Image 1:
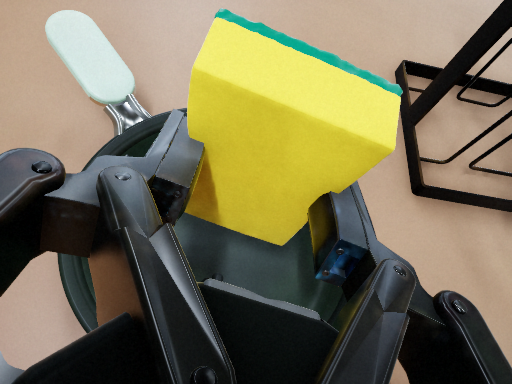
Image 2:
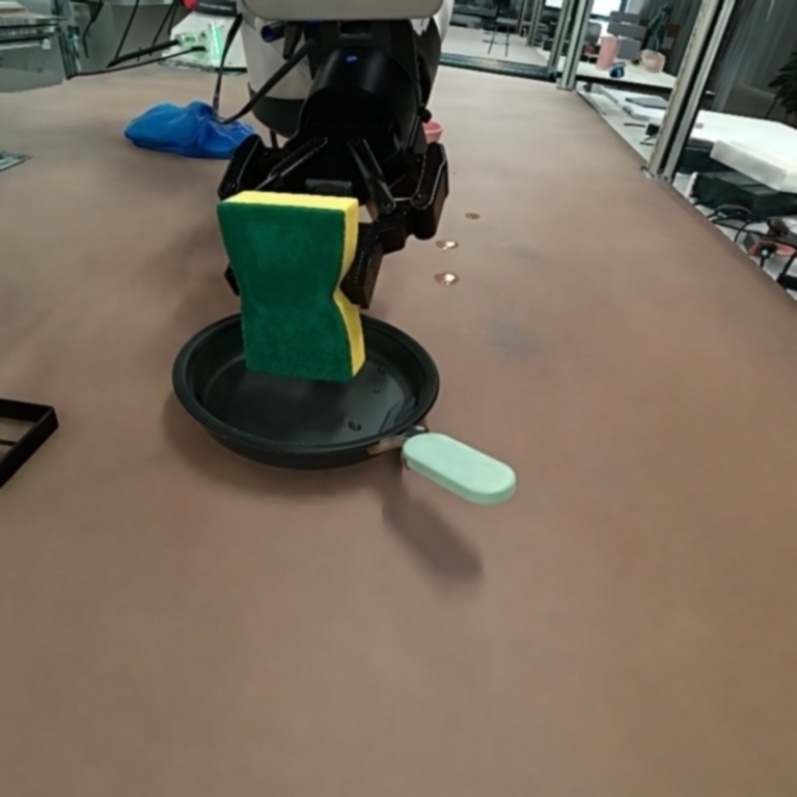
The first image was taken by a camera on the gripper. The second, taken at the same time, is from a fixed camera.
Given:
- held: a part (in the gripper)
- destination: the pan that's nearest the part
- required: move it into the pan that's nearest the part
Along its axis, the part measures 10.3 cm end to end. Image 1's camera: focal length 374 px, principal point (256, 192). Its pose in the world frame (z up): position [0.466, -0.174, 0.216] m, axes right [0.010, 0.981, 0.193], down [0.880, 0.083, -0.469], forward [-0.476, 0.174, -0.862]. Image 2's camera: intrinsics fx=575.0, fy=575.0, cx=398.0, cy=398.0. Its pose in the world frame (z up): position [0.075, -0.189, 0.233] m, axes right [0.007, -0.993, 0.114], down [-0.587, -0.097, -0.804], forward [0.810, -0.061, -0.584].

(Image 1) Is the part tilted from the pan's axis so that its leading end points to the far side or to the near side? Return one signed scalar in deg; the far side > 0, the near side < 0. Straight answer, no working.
0
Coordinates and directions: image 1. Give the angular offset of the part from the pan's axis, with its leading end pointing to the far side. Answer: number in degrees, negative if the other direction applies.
0
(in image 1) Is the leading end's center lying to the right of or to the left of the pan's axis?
right
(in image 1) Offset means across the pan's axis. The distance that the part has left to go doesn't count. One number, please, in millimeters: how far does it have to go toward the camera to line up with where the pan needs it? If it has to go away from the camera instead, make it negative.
+10.2 mm
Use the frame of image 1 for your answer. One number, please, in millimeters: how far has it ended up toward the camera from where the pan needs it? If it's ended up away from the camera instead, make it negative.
-10.2 mm
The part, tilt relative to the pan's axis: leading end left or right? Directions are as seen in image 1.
left
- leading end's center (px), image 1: (236, 207)
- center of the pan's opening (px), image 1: (224, 223)
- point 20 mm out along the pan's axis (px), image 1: (228, 207)
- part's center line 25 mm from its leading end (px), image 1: (249, 187)
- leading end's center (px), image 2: (299, 367)
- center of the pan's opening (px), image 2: (311, 365)
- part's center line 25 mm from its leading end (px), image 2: (296, 331)
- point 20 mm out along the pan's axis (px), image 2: (312, 338)
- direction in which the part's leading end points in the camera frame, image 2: [0.00, 0.83, 0.56]
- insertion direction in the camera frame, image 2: [-0.11, 0.80, 0.58]
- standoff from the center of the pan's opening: 3.4 mm
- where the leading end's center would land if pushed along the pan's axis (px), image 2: (299, 371)
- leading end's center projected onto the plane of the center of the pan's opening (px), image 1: (235, 209)
